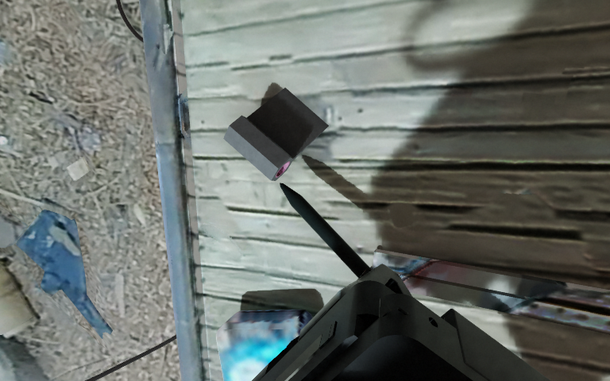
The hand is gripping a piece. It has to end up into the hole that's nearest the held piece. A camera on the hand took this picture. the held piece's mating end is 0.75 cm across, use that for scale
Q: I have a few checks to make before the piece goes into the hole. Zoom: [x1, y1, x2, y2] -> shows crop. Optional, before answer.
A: [230, 130, 330, 230]
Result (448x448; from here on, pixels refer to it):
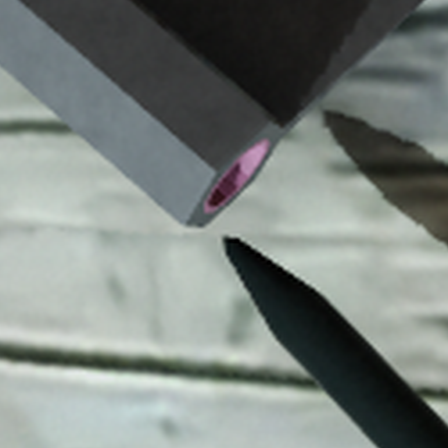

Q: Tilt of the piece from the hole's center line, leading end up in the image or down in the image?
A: up

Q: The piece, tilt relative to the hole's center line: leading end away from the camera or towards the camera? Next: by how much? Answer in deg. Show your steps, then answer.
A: If it were straight, the piece would be seen about 78° from end-on
It's seen about 69° from end-on
Its back end leans 78 - 69 = 9° towards the camera, so its leading end points away from the camera
=> away, 9°

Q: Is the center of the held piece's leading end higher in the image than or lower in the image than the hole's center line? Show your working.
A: Leading end at [221, 234], hole at [236, 176]
Gap along the axis ≈ 1.2 mm
Pushed straight in, it lands at [213, 227]
Its miss has a component of 53.7 px down in the image
Scale that way ≈ 8.72 px/mm
Offset = 53.7 / 8.72 = 6.2 mm
=> lower

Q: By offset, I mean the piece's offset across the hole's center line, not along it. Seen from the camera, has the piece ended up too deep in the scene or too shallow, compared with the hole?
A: Too deep

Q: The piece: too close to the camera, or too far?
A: Too far

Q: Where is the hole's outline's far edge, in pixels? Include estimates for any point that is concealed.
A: [243, 182]

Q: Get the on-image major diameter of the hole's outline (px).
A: 82 px

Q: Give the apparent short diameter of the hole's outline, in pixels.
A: 18 px

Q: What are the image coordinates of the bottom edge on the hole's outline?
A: [209, 207]

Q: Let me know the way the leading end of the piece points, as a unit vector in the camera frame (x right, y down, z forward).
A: [-0.66, -0.69, 0.31]

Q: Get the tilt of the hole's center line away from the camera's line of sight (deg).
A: 77°
